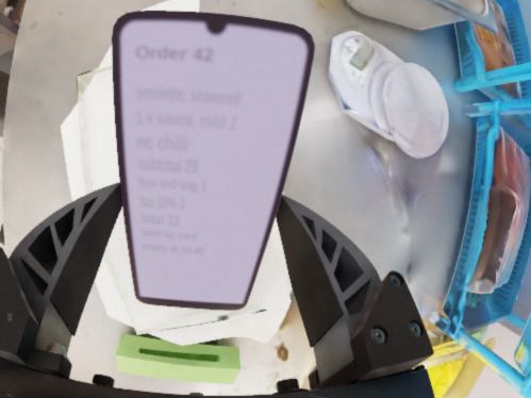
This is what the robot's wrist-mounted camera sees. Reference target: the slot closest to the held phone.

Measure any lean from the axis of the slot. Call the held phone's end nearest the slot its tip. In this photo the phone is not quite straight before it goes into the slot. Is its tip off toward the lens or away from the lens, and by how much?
Away from the lens, 8.9°

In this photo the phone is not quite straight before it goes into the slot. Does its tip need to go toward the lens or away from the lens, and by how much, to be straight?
Toward the lens, 8.9°

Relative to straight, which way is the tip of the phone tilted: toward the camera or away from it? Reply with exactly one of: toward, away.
away

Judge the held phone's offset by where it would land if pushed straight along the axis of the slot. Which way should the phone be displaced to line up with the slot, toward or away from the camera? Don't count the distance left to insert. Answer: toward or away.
away

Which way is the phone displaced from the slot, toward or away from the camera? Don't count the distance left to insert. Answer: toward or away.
toward

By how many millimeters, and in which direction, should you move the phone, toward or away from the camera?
13.5 mm away from the camera

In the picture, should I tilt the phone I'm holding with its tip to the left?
Yes

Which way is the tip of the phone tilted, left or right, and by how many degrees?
Right, 3.0 degrees
